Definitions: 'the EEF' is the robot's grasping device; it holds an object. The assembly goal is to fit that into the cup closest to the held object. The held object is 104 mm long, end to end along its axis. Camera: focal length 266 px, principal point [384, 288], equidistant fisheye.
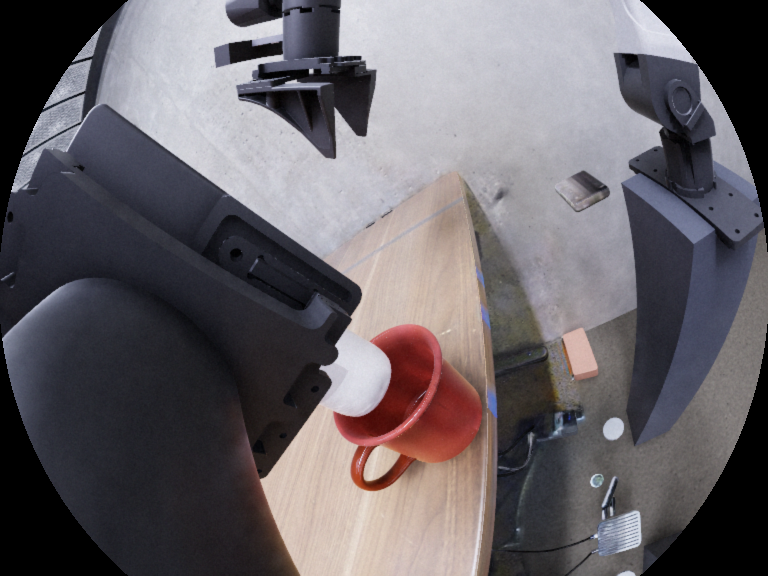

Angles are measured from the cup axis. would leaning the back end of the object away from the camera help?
no
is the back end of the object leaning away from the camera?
yes
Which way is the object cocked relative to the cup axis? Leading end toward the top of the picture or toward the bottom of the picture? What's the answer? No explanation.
Up
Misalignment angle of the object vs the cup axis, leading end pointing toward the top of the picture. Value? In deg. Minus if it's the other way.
+7.0
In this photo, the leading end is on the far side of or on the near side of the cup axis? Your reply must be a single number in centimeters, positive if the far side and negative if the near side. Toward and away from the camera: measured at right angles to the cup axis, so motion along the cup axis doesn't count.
-0.3
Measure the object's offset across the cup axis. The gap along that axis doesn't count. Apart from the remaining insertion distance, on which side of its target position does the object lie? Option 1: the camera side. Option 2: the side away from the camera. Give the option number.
1
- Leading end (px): [371, 386]
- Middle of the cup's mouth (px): [379, 378]
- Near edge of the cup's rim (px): [419, 403]
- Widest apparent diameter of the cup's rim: 126 px
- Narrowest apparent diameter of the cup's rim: 78 px
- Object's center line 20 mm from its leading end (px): [346, 373]
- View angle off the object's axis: 59.5 degrees
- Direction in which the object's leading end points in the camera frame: [0.75, 0.55, 0.37]
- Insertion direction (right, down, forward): [0.64, 0.64, 0.42]
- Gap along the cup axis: 0.4 cm
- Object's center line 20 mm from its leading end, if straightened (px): [349, 371]
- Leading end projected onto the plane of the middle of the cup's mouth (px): [375, 388]
